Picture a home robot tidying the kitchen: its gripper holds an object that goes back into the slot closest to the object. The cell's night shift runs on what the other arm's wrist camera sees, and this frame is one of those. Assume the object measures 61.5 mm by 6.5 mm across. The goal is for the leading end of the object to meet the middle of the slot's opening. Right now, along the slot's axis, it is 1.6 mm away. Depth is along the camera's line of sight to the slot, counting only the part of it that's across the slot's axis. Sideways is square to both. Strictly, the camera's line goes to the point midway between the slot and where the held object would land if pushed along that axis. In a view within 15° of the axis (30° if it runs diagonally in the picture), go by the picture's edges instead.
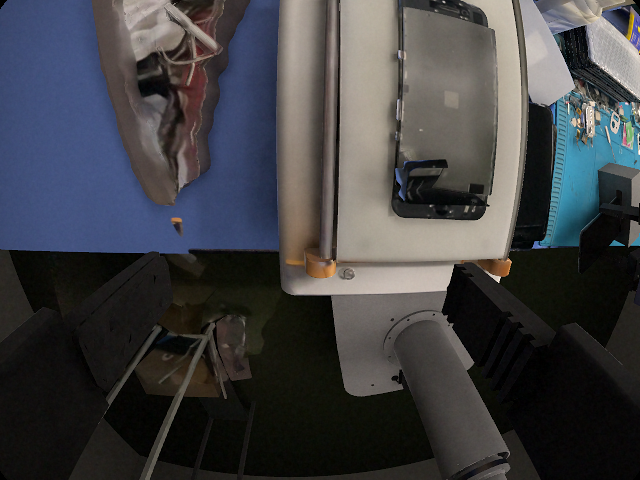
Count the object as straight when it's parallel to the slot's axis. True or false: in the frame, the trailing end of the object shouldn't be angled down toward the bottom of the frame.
True

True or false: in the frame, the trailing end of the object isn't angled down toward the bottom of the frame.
False

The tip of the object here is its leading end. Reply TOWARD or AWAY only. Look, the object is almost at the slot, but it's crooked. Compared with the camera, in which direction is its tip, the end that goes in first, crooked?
AWAY

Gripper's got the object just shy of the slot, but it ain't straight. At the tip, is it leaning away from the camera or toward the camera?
Away

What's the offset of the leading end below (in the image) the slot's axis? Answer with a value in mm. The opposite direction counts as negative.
3.8

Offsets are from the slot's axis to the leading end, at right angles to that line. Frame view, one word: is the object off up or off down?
down

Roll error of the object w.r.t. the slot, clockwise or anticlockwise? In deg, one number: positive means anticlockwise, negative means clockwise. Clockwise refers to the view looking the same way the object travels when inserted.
1.0

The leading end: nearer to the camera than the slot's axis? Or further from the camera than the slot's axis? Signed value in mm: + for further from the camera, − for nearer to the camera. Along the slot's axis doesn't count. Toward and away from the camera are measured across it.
3.2

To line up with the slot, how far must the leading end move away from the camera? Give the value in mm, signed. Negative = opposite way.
-3.2
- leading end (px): (618, 215)
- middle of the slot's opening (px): (618, 211)
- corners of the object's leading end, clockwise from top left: (617, 196), (620, 197), (619, 232), (616, 231)
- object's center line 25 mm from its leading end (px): (612, 221)
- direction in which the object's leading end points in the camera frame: [0.91, -0.42, -0.02]
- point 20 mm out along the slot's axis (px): (612, 216)
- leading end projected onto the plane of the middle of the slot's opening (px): (619, 214)
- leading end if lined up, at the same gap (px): (618, 211)
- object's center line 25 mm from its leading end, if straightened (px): (611, 221)
